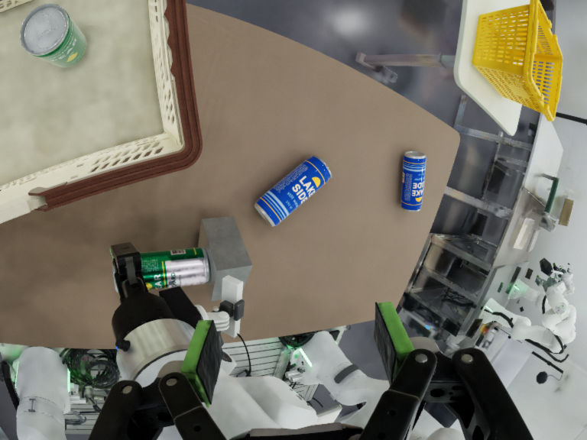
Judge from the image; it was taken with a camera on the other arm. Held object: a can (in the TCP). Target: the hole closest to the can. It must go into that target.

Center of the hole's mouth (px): [206, 265]
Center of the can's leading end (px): [206, 265]
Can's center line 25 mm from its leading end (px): [189, 266]
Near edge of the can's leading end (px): [208, 264]
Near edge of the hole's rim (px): [210, 264]
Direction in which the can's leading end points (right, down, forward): [0.89, -0.06, 0.45]
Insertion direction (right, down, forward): [0.87, -0.09, 0.49]
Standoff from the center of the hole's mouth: 3.6 mm
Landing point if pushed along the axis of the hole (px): [208, 264]
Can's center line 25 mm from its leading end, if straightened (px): [189, 267]

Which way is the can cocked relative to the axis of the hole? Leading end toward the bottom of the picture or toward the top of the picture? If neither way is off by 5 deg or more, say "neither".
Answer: neither

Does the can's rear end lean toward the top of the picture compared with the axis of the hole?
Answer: Yes

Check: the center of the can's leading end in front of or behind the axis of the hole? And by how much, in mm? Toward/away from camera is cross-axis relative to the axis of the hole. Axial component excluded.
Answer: Unclear from this view: probably between 41.0 mm in front and 10.0 mm in front. A closer look or another angle would help.
